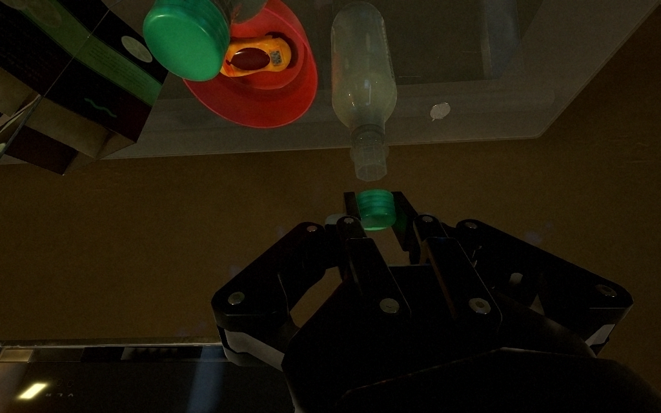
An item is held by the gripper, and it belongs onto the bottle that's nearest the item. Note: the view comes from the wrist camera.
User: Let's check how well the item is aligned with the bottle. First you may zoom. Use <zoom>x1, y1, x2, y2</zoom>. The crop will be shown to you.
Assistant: <zoom>320, 150, 420, 250</zoom>
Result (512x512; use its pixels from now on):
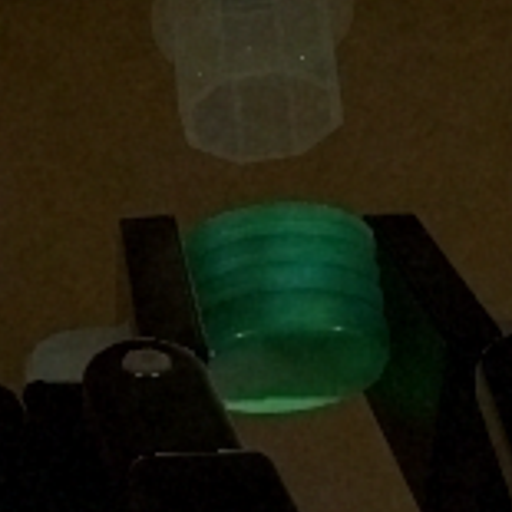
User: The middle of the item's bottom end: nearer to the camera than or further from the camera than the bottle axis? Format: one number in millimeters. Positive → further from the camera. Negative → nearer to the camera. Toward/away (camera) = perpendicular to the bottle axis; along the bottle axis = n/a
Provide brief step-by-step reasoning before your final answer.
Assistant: Leading end at (270, 251), bottle at (261, 116)
Gap along the axis ≈ 13.0 mm
Pushed straight on, it lands at (261, 164)
Its miss has a component of 48.1 px further from the camera
Scale that way ≈ 4.52 px/mm
Offset = 48.1 / 4.52 = 10.6 mm
=> 10.6
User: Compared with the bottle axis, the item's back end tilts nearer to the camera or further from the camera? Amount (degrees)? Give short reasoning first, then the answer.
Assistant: Leading end at (270, 251)
10 mm back along its center line: (278, 324)
If it were straight, that would be at (277, 323)
The difference has a component of 1.3 px further from the camera
At about 3.71 px/mm, that's 1.3 / 3.71 = 0.4 mm
Its back end leans asin(0.4 / 10) = 2° that way, so its leading end points nearer to the camera
=> Further, 2°
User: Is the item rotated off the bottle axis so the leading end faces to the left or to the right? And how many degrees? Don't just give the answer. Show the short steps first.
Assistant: Leading end at (270, 251)
10 mm back along its center line: (278, 324)
If it were straight, that would be at (277, 323)
The difference has a component of 1.6 px to the right
At about 8.37 px/mm, that's 1.6 / 8.37 = 0.2 mm
Its back end leans asin(0.2 / 10) = 1° that way, so its leading end points to the left
=> Left, 1°
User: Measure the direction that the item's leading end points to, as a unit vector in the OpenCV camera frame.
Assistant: [-0.03, -0.89, 0.45]
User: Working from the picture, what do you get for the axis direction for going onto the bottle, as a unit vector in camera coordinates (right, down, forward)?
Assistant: [-0.01, -0.88, 0.48]
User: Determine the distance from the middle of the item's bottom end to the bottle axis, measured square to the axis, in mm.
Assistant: 10.7 mm
